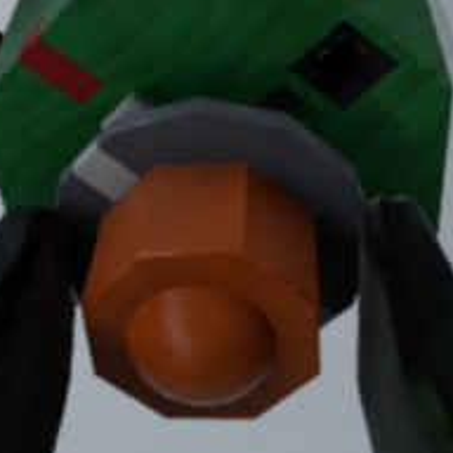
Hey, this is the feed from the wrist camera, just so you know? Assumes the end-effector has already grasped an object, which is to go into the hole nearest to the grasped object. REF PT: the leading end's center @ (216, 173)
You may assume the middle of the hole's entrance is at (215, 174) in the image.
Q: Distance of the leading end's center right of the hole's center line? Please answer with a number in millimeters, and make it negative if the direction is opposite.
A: +0.2
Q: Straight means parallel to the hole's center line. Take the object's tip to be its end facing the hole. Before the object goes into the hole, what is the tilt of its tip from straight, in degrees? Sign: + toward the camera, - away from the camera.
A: -5°
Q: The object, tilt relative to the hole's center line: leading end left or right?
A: Right
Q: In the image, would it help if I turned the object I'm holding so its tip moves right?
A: No
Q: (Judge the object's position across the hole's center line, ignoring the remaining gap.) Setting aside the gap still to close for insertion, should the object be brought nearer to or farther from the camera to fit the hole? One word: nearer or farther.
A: farther
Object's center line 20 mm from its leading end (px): (208, 269)
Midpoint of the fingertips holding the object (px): (212, 253)
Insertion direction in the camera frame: [0.05, -0.61, 0.79]
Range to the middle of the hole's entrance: 13.3 cm
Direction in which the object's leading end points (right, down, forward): [0.08, -0.53, 0.84]
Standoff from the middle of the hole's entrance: 3.5 mm
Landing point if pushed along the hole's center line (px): (217, 156)
